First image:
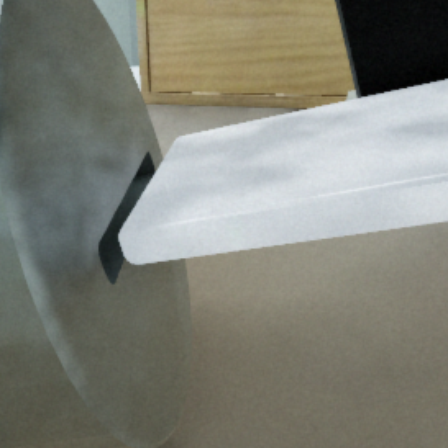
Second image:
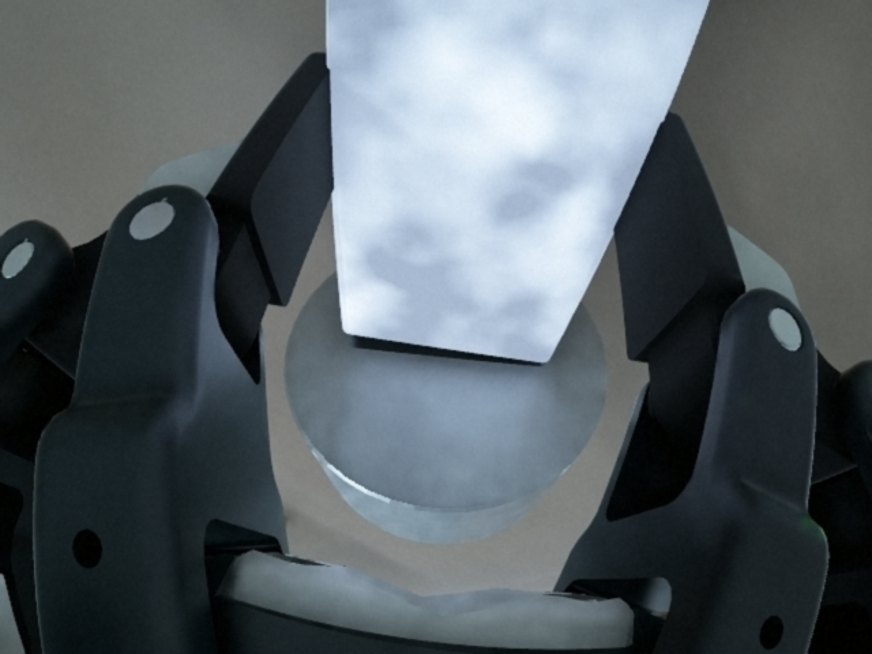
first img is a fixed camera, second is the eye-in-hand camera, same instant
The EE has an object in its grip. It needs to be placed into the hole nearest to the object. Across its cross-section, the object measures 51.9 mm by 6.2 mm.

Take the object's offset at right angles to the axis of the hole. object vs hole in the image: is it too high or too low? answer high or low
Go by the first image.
high

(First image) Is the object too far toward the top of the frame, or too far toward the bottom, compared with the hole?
Too far toward the top

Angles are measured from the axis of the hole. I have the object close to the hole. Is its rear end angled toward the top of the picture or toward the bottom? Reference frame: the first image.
Bottom

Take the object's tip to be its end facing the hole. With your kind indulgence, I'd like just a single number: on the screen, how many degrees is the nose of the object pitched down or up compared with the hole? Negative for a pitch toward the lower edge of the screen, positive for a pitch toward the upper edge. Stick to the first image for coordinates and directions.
+3°

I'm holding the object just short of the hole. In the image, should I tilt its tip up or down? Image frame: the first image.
Down

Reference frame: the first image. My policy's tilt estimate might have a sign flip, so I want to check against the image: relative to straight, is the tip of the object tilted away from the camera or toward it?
The tip is tilted away from the camera.
